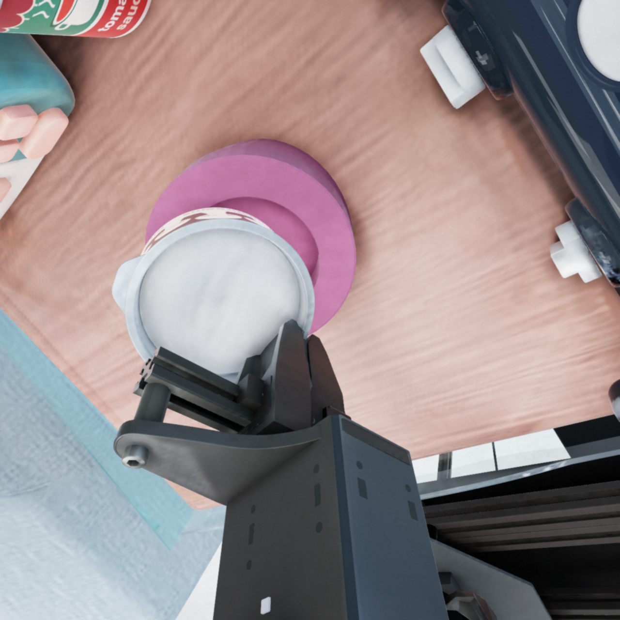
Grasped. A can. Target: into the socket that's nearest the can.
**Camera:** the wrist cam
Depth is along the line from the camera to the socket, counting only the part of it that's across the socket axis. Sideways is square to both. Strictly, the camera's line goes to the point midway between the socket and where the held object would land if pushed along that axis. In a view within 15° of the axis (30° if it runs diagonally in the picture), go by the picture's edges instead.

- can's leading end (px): [218, 285]
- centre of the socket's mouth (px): [251, 264]
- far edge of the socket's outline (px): [233, 317]
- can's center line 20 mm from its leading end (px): [221, 301]
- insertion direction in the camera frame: [0.00, -0.52, 0.85]
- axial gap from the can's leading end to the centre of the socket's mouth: 33.0 mm
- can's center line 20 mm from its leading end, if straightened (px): [208, 310]
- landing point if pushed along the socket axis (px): [230, 253]
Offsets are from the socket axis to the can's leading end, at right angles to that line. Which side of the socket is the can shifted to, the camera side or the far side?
The camera side, 1.6 mm.
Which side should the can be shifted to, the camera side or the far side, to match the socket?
The far side, 1.6 mm.
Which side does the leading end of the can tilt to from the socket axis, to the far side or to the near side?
far side
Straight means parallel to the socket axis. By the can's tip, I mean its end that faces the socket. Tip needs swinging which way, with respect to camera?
Toward the camera.
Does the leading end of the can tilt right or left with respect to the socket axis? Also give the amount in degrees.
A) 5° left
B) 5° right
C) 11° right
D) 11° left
D
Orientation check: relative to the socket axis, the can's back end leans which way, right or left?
right
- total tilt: 18°
